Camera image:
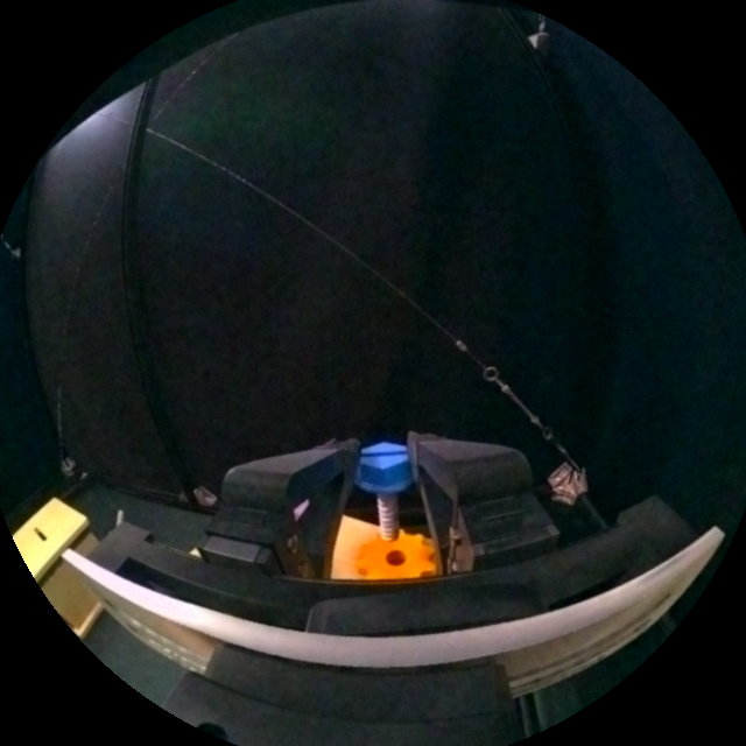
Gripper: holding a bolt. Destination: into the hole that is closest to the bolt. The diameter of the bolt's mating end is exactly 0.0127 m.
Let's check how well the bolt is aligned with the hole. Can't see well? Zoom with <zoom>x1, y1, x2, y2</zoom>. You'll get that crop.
<zoom>330, 450, 460, 580</zoom>
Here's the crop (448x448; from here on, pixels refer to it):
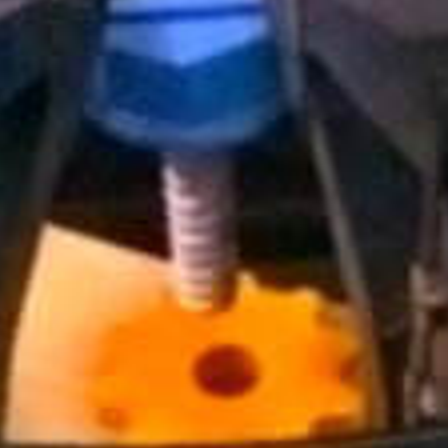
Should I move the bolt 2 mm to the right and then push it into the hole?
Not yet. Tilt the bolt's upper end 5 degrees toward the viewer, pivoting on its leading end. Then make that move, and push it straight in.
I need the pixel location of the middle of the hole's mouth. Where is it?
[227, 370]
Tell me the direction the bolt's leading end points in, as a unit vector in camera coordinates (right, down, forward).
[0.08, 0.98, 0.20]
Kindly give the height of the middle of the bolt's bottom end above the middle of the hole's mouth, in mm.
25 mm
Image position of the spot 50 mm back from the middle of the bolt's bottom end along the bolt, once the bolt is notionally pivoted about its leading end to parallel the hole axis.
[184, 82]
